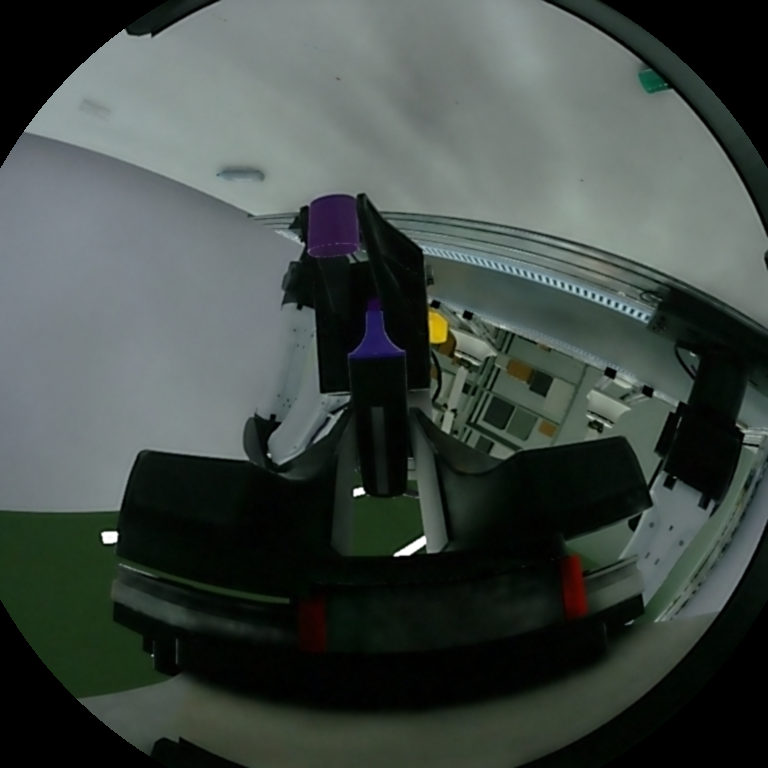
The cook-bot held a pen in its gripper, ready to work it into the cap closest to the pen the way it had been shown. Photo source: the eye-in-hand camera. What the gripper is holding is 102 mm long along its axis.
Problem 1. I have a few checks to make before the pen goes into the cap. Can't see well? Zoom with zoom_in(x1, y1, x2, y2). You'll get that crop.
zoom_in(280, 210, 460, 390)
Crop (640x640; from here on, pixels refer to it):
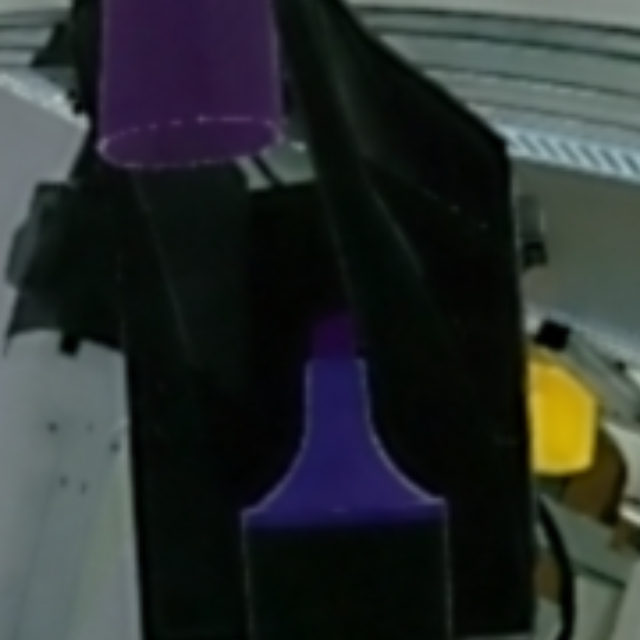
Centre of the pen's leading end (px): (333, 312)
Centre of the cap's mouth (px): (190, 143)
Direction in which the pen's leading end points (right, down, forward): [-0.05, -0.98, -0.17]
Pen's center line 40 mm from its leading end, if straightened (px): (348, 612)
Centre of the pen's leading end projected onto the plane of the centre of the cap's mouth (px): (324, 119)
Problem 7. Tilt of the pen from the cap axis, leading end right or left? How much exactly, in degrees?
Left, 1°
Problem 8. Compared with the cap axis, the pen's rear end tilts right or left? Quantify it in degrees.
Right, 1°
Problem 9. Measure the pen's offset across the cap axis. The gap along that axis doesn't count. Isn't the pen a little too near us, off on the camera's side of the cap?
Yes
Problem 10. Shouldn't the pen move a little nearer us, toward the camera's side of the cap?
No
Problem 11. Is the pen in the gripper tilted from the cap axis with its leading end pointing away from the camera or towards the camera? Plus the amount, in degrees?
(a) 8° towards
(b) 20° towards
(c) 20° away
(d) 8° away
a
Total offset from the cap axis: 20.1 mm
